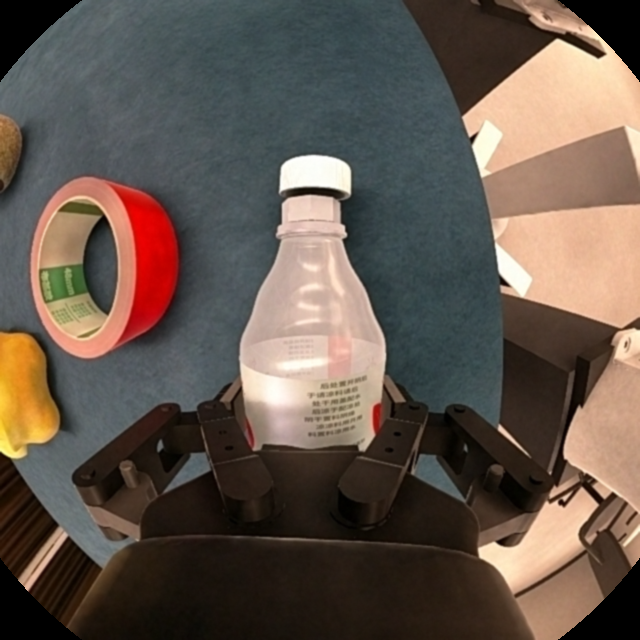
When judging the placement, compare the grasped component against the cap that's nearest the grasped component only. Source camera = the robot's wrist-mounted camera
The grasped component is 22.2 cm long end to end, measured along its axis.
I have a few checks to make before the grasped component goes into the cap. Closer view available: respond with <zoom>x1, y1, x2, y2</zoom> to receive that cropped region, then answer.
<zoom>180, 130, 430, 380</zoom>
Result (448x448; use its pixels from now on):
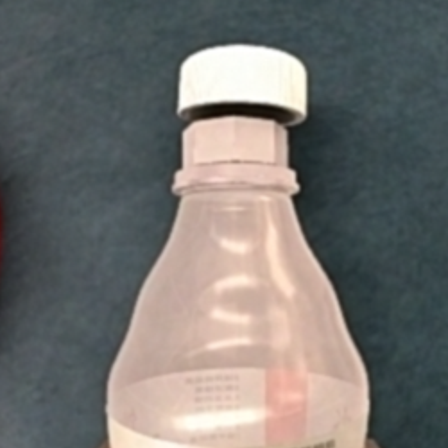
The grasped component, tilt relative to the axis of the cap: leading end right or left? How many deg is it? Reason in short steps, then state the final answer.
Leading end at [234, 130]
50 mm back along its center line: [236, 324]
If it were straight, that would be at [229, 322]
The difference has a component of 6.4 px right
At about 3.86 px/mm, that's 6.4 / 3.86 = 1.7 mm
Its back end leans asin(1.7 / 50) = 2° that way, so its leading end points left
So: Left, 2°
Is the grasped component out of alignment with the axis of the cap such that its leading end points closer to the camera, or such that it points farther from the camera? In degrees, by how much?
Farther, 4°
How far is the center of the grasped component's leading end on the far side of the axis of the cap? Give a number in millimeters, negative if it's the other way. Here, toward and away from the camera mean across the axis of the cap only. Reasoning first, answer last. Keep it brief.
Leading end at [234, 130], cap at [241, 116]
Gap along the axis ≈ 3.3 mm
Pushed straight in, it lands at [235, 118]
Its miss has a component of 2.2 px farther from the camera
Scale that way ≈ 0.83 px/mm
Offset = 2.2 / 0.83 = 2.7 mm
So: 2.7
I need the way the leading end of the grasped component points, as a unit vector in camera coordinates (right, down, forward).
[-0.01, -0.99, -0.17]
